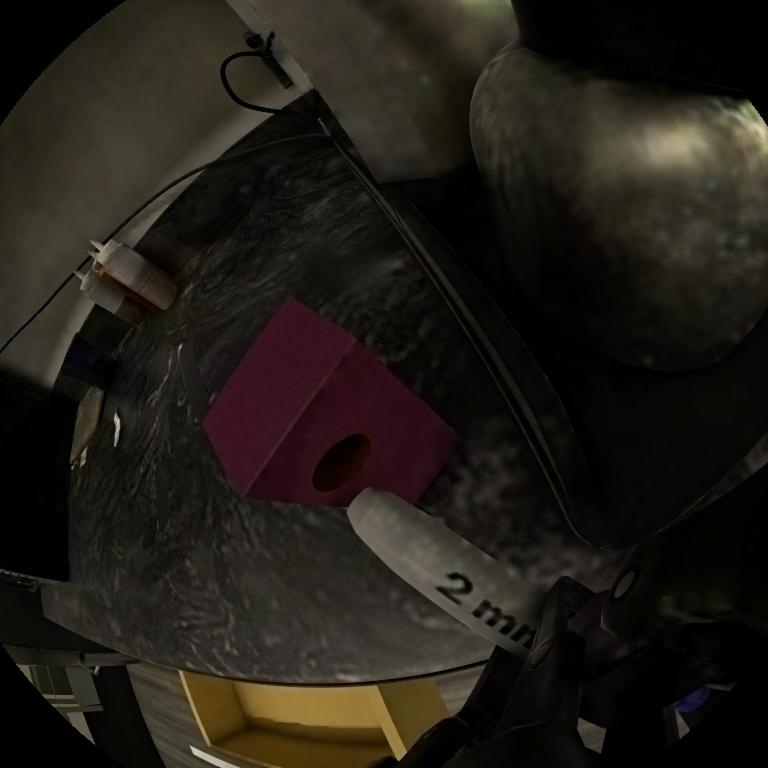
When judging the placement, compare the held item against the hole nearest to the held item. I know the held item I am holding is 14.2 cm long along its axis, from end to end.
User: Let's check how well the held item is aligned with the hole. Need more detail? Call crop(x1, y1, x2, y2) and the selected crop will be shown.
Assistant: crop(210, 340, 520, 650)
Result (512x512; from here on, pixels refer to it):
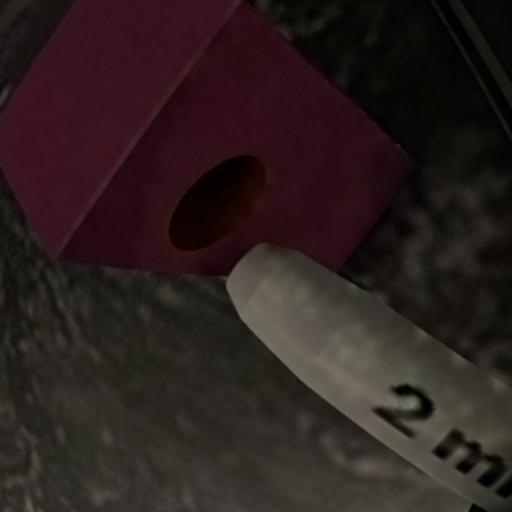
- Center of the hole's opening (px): (219, 205)
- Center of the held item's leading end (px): (244, 265)
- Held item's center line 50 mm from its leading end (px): (479, 433)
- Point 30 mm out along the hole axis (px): (343, 323)
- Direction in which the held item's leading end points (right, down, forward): [-0.77, -0.48, 0.42]
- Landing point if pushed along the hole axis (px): (213, 233)
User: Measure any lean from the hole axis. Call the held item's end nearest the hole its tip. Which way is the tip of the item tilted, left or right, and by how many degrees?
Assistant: Left, 6 degrees
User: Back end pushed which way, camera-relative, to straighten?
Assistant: Toward the camera.
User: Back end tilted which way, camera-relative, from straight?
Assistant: Away from the camera.
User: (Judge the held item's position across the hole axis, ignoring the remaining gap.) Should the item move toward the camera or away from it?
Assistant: toward
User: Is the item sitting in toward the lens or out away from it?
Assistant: out
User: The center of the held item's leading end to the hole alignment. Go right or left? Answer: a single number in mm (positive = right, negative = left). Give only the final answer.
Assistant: +4.3
